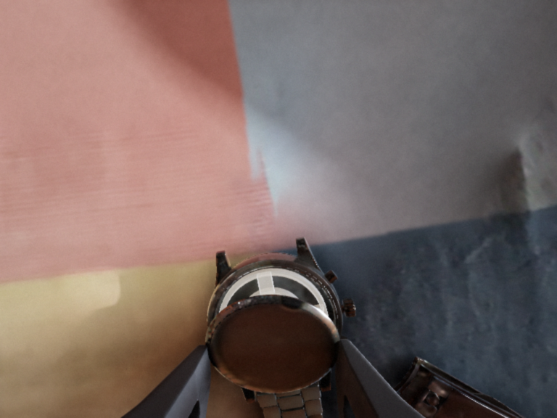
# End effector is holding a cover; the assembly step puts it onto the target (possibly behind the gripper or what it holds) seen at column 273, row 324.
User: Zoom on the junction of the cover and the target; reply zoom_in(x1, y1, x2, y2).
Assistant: zoom_in(190, 178, 430, 418)
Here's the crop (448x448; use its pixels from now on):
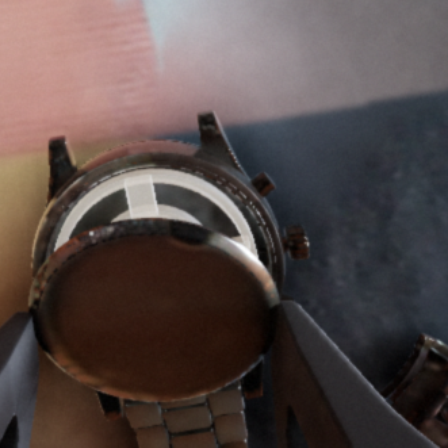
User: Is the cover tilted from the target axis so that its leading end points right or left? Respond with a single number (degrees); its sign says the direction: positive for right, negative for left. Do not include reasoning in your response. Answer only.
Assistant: 0
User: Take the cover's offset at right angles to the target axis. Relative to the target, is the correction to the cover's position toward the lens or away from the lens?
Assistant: Toward the lens
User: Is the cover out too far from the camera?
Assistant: Yes
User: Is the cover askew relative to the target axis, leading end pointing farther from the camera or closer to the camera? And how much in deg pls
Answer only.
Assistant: closer, 18°
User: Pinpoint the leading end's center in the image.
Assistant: (154, 311)
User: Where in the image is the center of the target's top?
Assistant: (155, 274)
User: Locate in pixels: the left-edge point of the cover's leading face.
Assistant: (30, 306)
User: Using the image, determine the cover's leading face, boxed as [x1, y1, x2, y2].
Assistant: [31, 214, 278, 393]
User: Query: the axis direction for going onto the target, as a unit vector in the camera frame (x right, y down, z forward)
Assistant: [0.00, -0.16, 0.99]
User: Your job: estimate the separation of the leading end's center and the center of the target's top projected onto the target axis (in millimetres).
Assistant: 10.6 mm
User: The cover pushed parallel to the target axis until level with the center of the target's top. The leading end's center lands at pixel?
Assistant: (155, 279)
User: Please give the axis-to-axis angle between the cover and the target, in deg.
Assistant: 18°
